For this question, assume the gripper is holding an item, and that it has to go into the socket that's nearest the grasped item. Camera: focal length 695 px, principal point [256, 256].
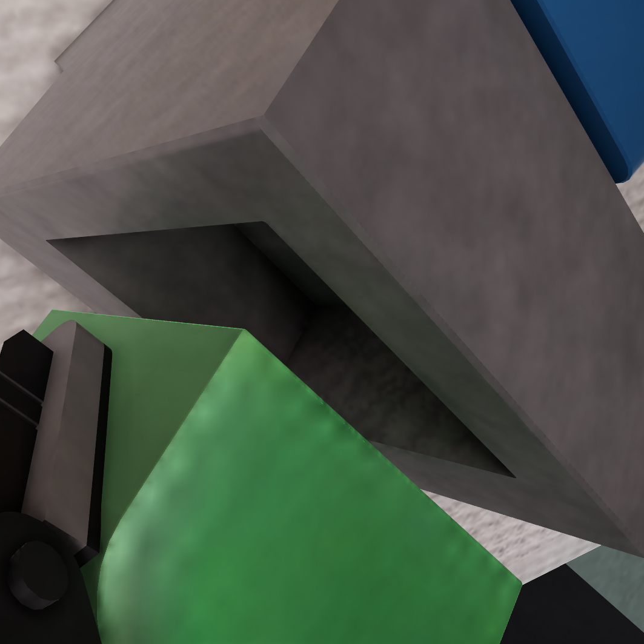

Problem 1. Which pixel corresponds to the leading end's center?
[261, 429]

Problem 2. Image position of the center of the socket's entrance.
[261, 349]

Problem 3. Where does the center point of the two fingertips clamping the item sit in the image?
[206, 497]

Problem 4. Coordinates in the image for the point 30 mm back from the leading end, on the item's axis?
[157, 605]

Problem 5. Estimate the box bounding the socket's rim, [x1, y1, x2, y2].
[45, 220, 517, 478]

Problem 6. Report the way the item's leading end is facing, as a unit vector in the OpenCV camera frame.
[0.51, -0.77, 0.38]

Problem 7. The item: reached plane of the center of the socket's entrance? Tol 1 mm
No

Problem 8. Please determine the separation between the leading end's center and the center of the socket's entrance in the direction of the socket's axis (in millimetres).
11.8 mm

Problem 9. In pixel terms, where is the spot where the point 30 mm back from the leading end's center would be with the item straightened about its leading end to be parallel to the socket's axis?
[166, 610]

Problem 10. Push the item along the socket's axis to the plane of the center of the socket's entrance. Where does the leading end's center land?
[293, 368]

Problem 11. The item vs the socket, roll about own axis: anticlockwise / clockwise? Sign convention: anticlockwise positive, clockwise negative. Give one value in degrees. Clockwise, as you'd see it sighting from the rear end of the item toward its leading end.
3

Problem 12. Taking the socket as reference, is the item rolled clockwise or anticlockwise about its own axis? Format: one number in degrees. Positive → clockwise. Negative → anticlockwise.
-3

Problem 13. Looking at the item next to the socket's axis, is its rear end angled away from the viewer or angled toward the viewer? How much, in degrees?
0°

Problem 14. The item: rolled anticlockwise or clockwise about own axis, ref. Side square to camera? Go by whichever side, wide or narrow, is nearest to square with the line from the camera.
Clockwise

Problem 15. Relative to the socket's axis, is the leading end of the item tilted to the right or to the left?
Right

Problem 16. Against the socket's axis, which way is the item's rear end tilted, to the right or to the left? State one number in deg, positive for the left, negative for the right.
3
